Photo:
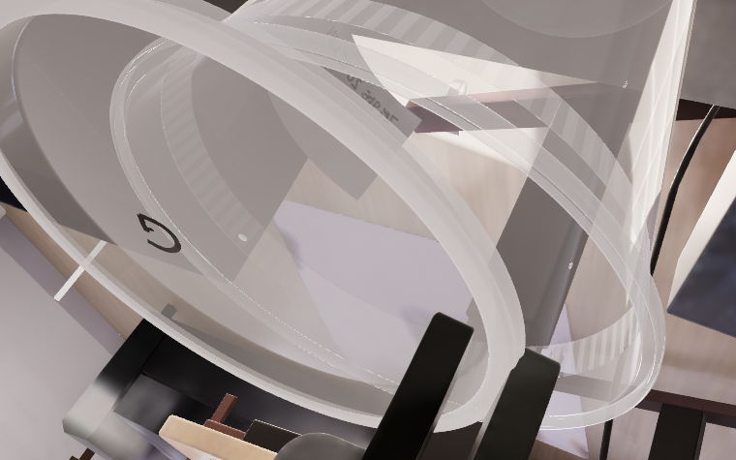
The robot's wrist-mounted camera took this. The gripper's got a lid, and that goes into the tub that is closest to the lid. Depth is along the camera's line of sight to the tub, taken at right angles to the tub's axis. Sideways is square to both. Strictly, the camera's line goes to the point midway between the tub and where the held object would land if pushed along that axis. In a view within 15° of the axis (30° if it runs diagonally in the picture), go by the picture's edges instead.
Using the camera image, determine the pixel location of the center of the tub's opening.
(357, 276)
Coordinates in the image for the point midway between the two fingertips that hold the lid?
(489, 362)
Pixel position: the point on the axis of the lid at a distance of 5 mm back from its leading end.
(230, 254)
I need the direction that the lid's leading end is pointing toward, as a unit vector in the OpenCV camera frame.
[0.44, -0.72, 0.54]
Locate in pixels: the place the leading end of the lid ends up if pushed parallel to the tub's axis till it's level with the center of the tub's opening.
(261, 212)
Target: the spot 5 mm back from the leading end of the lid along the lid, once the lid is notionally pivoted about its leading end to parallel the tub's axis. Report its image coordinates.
(229, 254)
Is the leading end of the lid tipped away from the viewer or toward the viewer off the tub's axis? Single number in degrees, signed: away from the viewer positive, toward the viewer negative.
3
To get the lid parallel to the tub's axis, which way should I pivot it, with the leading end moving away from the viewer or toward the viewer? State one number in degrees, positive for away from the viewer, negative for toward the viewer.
-3
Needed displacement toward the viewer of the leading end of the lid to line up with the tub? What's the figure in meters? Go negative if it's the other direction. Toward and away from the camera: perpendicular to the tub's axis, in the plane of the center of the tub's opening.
0.000
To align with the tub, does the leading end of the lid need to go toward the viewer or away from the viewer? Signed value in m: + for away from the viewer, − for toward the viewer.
0.000
